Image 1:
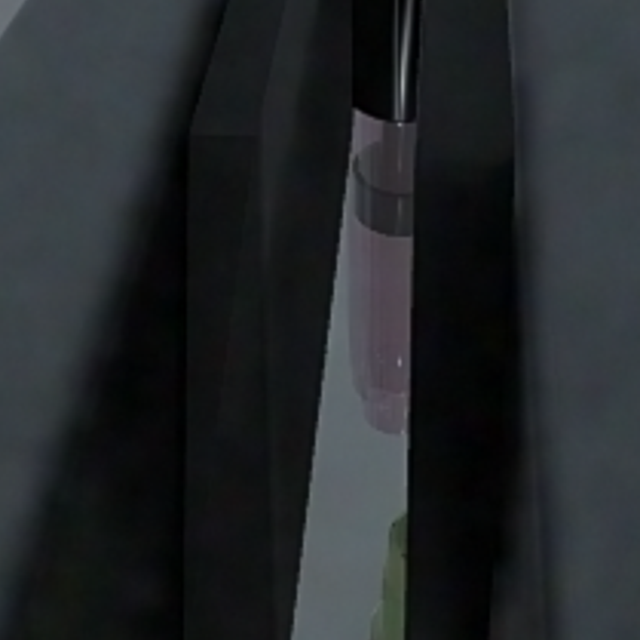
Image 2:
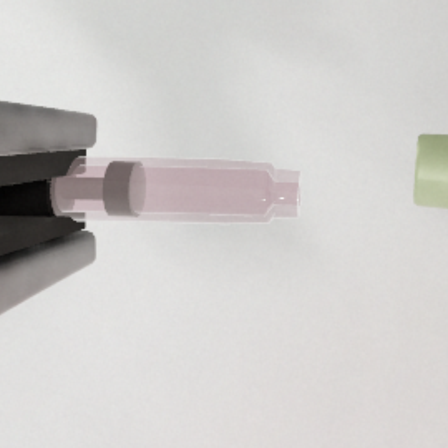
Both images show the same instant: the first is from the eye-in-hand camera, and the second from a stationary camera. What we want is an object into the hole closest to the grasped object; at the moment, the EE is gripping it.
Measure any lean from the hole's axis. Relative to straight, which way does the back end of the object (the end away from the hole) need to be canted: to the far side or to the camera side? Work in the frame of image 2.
Far side

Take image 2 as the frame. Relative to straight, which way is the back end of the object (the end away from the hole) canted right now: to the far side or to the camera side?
Camera side

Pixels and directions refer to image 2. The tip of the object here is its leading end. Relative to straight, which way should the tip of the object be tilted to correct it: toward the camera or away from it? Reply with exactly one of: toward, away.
toward

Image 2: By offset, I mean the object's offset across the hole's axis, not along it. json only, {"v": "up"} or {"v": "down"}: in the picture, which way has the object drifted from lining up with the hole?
{"v": "down"}

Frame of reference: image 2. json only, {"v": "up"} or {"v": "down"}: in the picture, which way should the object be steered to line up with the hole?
{"v": "up"}

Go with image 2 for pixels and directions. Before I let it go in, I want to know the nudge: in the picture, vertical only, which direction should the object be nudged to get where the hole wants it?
Up
